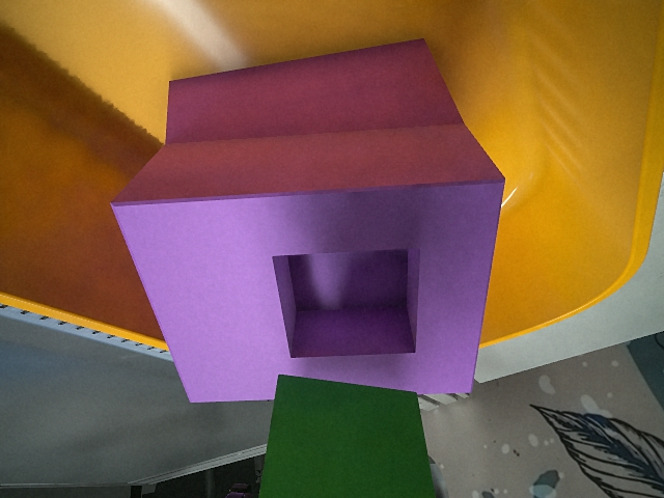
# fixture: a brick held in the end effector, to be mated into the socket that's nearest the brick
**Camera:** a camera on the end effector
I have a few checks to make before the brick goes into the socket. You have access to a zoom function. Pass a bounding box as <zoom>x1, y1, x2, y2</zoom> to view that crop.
<zoom>90, 148, 440, 498</zoom>
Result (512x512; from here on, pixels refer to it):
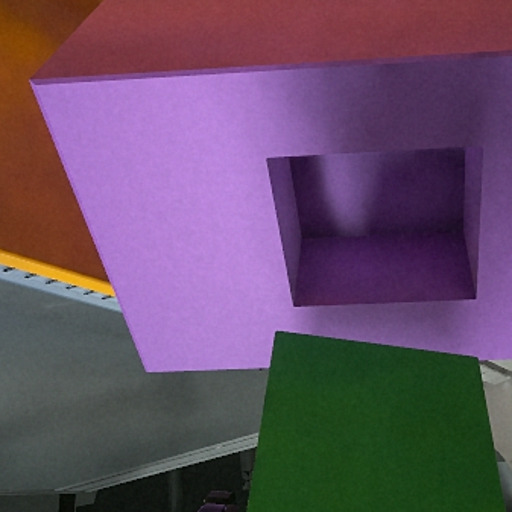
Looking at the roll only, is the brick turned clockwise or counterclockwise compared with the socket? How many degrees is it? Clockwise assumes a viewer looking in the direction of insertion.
14° clockwise
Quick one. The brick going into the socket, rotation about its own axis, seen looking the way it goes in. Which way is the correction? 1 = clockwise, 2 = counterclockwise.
2
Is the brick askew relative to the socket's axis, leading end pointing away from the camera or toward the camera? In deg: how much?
1° away
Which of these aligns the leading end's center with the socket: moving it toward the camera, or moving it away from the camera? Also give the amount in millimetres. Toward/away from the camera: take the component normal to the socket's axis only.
21.8 mm toward
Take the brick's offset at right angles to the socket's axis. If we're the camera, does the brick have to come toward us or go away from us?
toward us
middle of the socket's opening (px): (379, 234)
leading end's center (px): (360, 406)
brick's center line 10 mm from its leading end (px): (359, 464)
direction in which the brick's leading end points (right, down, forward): [0.02, -0.54, 0.84]
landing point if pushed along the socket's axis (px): (361, 321)
